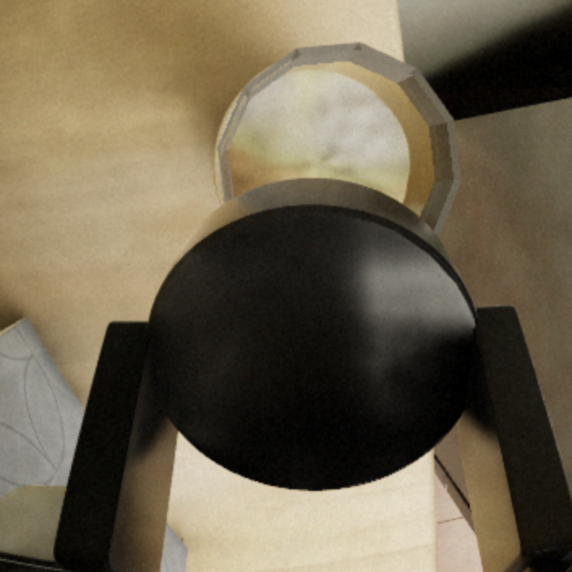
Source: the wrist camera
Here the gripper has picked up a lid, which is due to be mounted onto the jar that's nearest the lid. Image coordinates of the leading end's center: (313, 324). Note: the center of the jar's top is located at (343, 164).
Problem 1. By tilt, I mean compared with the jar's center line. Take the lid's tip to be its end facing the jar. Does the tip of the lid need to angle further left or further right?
Further left
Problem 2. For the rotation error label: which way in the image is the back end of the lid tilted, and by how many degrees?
Left, 6.8°
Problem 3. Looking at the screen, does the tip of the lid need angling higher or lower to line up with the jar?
Lower
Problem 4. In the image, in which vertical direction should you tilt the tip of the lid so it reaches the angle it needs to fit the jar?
Down
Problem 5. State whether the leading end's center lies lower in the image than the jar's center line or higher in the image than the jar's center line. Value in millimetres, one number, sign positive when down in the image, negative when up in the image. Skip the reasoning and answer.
26
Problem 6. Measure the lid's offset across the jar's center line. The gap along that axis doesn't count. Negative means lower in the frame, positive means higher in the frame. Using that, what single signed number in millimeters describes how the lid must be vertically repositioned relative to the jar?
+26 mm
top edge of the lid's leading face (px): (312, 176)
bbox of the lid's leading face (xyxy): [166, 177, 462, 440]
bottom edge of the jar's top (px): (343, 288)
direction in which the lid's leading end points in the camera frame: [-0.04, -0.25, 0.97]
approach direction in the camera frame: [-0.17, -0.04, 0.99]
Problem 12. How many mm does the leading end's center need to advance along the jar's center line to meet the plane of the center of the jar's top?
Can't tell exactly when looking along the axis: roughly 0 to 10 mm. A side view would settle it.
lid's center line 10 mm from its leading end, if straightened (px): (321, 342)
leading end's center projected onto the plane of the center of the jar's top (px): (309, 314)
